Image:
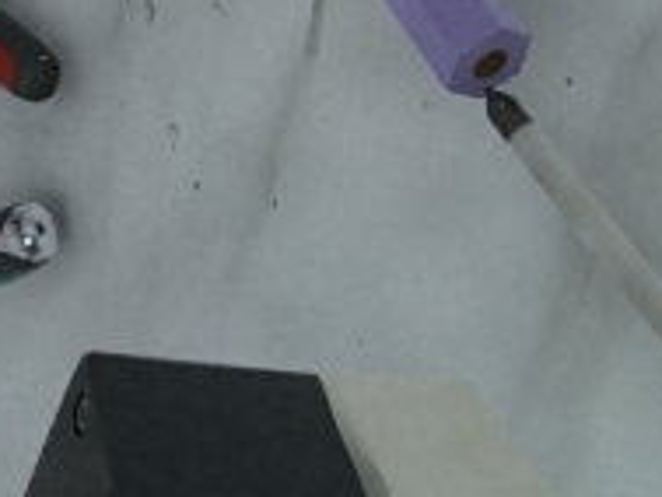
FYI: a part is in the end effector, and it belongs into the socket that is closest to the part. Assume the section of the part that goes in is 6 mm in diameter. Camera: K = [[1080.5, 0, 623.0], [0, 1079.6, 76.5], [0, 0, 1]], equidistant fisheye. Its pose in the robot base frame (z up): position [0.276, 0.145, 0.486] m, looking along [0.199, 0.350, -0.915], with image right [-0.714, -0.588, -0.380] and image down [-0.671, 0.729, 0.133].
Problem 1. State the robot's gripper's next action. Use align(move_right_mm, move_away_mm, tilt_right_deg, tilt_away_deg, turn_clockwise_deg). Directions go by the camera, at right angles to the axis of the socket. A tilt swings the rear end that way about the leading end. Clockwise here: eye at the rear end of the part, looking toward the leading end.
align(3.1, -3.3, -2, -1, 0)
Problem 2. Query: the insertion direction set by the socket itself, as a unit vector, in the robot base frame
[0.95, 0.00, -0.31]
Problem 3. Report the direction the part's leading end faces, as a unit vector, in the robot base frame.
[0.96, 0.01, -0.28]
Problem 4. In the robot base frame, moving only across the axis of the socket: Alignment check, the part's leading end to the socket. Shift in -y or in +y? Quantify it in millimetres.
4 mm -y
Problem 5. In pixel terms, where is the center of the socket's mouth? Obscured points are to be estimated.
(490, 64)
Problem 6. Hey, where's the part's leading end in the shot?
(486, 88)
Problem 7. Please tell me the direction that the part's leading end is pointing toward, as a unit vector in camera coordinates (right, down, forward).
[-0.59, -0.67, 0.45]
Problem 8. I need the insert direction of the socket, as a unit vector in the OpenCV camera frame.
[-0.56, -0.68, 0.47]
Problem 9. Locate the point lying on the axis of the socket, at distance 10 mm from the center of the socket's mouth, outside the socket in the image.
(519, 103)
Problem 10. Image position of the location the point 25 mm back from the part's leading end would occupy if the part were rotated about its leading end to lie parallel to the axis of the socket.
(561, 190)
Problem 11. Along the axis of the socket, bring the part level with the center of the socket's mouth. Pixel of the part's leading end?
(482, 82)
